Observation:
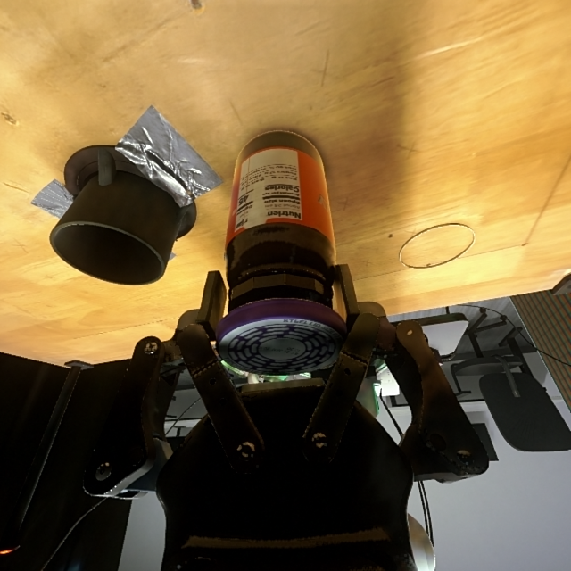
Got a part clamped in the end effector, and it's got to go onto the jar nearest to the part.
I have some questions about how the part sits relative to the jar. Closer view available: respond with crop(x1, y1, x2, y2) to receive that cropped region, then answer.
crop(170, 240, 360, 430)
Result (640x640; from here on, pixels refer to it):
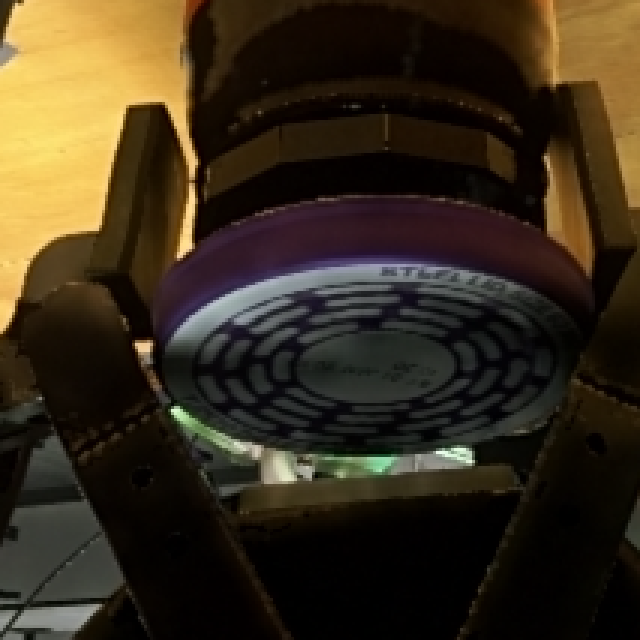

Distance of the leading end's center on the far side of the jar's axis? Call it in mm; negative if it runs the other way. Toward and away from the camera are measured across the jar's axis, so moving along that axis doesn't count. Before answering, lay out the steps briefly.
Leading end at [374, 323], jar at [371, 246]
Gap along the axis ≈ 16.0 mm
Pushed straight on, it lands at [373, 231]
Its miss has a component of 15.7 px nearer to the camera
Scale that way ≈ 2.65 px/mm
Offset = 15.7 / 2.65 = 5.9 mm
=> -5.9

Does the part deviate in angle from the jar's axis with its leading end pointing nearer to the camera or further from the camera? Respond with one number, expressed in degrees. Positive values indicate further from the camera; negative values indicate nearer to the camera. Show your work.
Leading end at [374, 323]
10 mm back along its center line: [376, 383]
If it were straight, that would be at [375, 387]
The difference has a component of 2.8 px nearer to the camera
At about 2.04 px/mm, that's 2.8 / 2.04 = 1.4 mm
Its tail end leans asin(1.4 / 10) = 8° that way, so its leading end points further from the camera
=> 8

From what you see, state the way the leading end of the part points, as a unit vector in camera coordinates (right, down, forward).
[-0.04, -0.77, 0.64]

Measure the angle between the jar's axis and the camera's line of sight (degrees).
64°

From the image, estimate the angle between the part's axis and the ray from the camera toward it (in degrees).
61°
